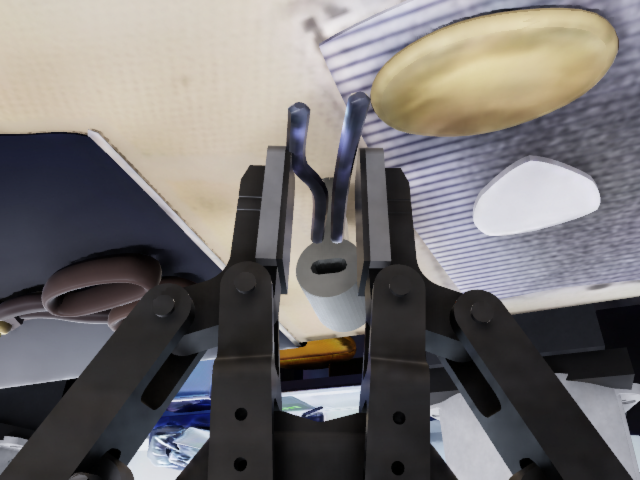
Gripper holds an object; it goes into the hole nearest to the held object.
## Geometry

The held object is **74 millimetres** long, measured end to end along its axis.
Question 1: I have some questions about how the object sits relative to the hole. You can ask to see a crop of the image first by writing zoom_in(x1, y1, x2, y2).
zoom_in(240, 180, 380, 320)
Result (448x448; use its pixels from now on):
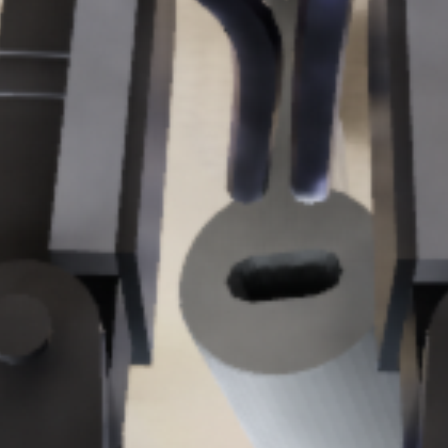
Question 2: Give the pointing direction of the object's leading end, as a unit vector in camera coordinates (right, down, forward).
[-0.04, 0.48, 0.88]
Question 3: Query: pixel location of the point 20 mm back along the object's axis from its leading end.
(288,103)
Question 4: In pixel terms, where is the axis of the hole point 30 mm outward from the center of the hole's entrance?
(227,141)
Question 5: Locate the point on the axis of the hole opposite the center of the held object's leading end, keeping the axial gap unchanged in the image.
(260,220)
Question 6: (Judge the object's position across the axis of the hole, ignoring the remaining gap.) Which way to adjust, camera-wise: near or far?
Near.
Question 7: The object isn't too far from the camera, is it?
Yes, it is.
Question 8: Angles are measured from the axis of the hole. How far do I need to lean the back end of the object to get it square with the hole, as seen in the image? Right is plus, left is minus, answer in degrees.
-13°
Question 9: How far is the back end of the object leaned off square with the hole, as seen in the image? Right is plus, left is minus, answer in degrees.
13°
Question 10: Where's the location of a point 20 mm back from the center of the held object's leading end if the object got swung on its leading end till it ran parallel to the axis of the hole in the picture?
(238,96)
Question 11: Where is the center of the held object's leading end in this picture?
(277,194)
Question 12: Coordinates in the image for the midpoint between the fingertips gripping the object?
(271,15)
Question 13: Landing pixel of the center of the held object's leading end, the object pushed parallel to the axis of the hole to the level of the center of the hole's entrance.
(300,250)
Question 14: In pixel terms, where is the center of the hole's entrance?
(284,275)
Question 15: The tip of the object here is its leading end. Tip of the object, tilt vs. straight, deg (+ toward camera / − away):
-8°
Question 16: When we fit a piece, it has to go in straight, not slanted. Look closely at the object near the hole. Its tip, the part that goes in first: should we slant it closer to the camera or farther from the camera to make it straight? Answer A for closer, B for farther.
A
